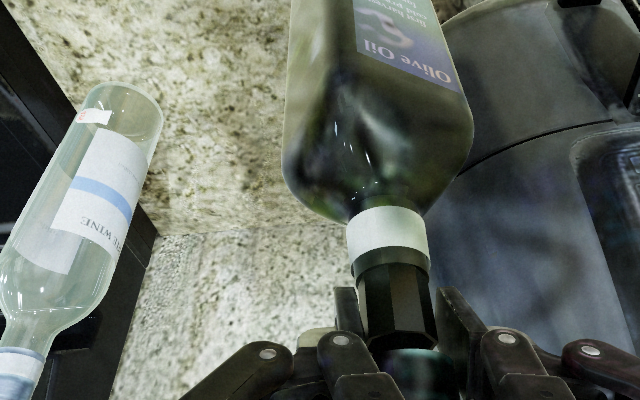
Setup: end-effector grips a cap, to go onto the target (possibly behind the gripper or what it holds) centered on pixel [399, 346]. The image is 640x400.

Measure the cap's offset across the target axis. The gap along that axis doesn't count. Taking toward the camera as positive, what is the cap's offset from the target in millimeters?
5.6 mm
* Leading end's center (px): (403, 367)
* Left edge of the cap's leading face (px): (355, 370)
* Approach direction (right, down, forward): [-0.01, -0.75, 0.66]
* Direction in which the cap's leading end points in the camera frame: [0.00, -0.77, 0.64]
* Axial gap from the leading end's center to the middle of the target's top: 9.4 mm
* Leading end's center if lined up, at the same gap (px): (403, 374)
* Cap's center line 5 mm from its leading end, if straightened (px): (405, 383)
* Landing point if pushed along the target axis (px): (400, 339)
